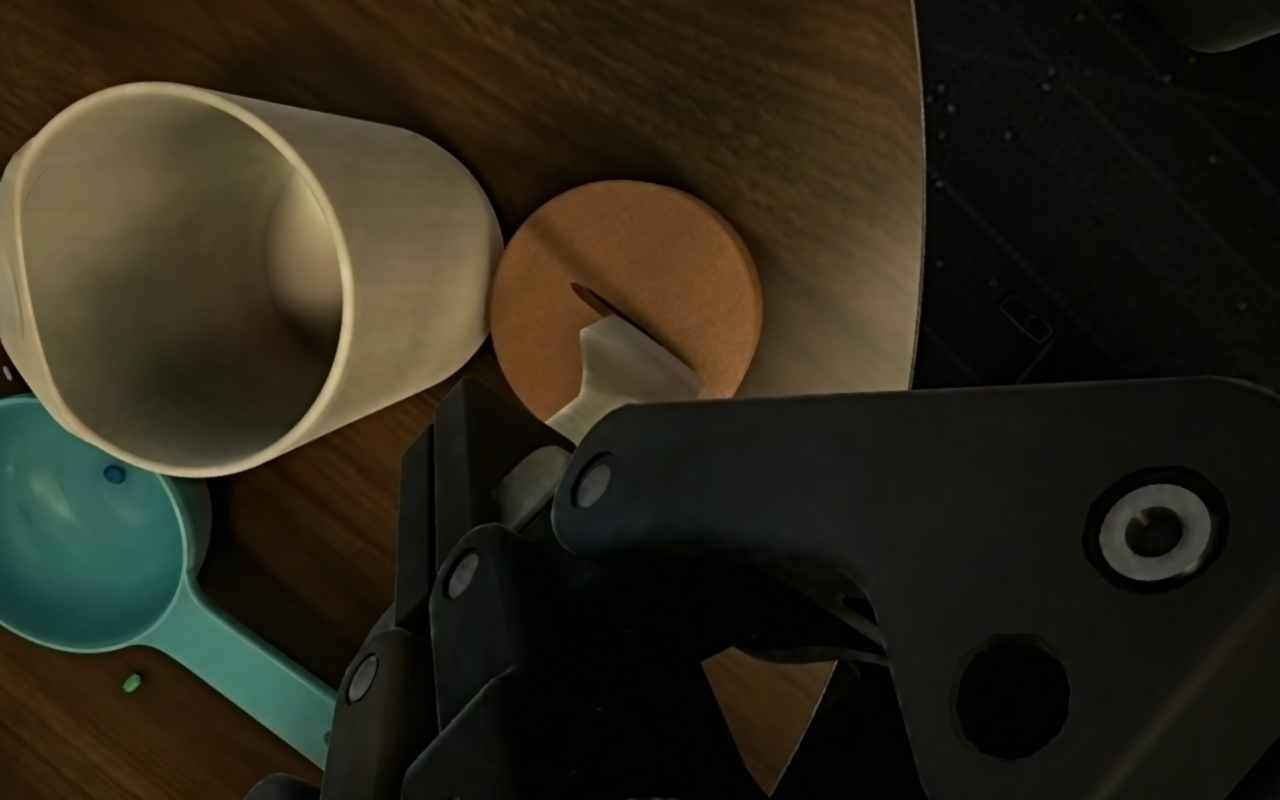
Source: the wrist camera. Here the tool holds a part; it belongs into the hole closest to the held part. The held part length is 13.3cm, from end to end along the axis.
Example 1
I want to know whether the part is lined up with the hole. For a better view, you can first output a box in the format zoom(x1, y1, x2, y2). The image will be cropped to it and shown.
zoom(460, 240, 780, 560)
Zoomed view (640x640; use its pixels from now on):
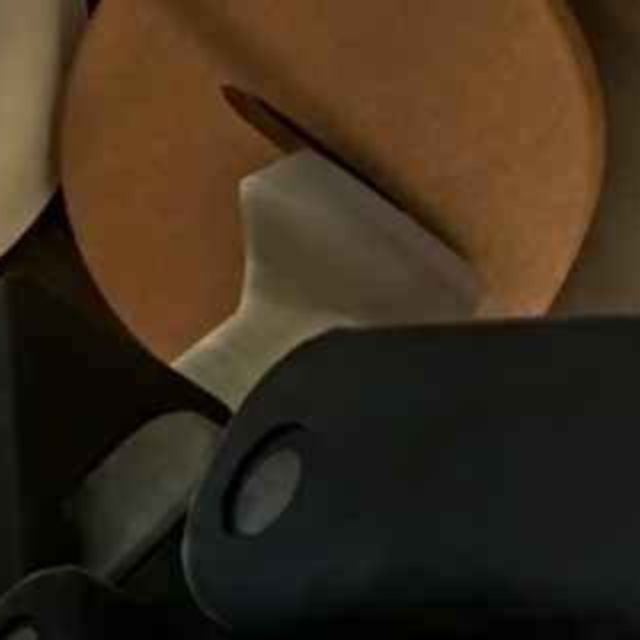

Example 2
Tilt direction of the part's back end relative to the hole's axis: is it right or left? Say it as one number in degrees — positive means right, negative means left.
-1
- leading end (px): (397, 222)

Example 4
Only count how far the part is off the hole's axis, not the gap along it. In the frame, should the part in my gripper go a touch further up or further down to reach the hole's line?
up

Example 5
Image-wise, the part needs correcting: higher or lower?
Higher
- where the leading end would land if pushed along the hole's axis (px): (403, 217)

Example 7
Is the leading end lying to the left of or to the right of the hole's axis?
right

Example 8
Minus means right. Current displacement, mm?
-11 mm

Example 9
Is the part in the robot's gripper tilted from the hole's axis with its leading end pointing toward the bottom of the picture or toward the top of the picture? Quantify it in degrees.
1° up
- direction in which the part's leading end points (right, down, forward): [0.19, -0.21, 0.96]
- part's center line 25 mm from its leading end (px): (359, 256)
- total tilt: 1°
